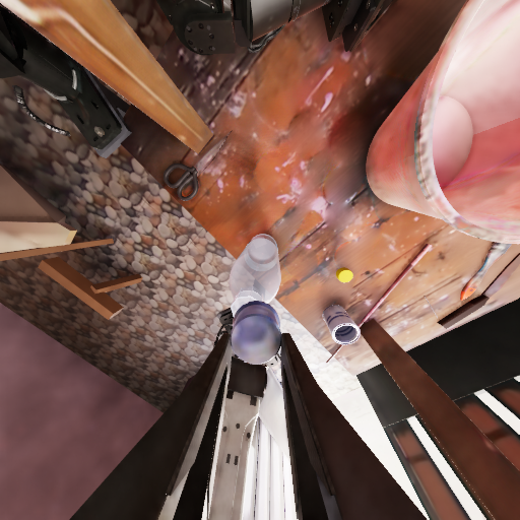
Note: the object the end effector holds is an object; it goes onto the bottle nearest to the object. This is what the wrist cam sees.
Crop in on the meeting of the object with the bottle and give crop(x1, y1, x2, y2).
crop(210, 260, 320, 370)
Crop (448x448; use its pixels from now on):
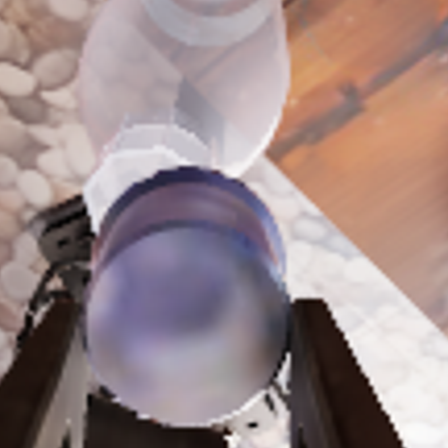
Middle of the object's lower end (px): (188, 260)
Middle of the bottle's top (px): (151, 205)
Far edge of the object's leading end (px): (171, 352)
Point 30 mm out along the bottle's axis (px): (120, 328)
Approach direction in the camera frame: [0.08, -0.31, 0.95]
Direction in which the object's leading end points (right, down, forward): [-0.01, -0.04, 1.00]
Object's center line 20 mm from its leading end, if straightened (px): (174, 361)
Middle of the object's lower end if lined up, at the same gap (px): (136, 263)
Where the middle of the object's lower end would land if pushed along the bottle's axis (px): (197, 202)

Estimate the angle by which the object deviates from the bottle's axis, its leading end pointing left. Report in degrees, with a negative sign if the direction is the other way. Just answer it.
+2

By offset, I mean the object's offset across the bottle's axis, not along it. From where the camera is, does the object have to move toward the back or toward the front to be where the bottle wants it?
back

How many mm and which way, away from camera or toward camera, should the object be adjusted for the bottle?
3 mm away from the camera.

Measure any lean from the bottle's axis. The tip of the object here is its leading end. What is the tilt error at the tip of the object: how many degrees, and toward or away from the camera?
16° away from the camera
